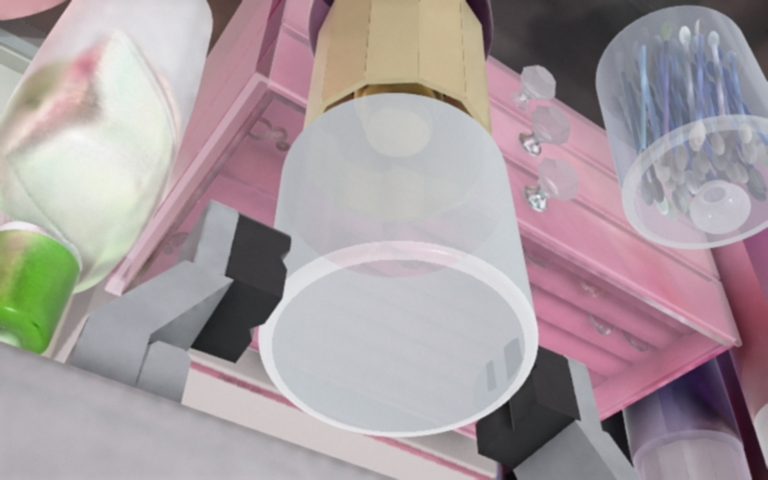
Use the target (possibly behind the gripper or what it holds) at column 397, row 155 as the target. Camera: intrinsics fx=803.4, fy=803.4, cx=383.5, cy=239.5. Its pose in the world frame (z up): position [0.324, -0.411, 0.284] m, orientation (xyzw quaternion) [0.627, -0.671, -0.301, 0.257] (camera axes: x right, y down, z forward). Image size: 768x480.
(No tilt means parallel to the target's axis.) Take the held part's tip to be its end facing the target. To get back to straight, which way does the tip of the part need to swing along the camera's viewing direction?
Toward the camera

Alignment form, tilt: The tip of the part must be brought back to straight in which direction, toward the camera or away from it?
The tip must be brought back 7° toward the camera.

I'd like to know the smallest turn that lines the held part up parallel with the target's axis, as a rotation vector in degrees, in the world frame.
[-2, -6, 0]

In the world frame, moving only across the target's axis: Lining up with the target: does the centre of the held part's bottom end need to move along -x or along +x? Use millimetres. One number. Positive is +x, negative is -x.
0

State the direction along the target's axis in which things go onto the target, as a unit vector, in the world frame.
[0.00, 0.00, -1.00]

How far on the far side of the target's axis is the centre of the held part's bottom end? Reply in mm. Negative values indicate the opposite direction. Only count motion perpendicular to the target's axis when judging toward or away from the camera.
0

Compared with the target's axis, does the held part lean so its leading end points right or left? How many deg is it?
left, 1°

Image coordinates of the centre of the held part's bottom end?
(394, 192)

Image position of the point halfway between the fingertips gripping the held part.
(390, 303)

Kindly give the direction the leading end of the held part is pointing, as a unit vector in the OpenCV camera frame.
[0.01, -0.64, 0.77]

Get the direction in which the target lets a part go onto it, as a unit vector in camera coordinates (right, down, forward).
[0.03, -0.73, 0.69]

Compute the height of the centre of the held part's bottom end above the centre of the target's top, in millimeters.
12 mm

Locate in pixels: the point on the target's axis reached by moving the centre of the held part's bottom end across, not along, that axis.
(396, 191)

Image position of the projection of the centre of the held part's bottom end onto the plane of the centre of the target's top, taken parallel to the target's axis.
(395, 157)
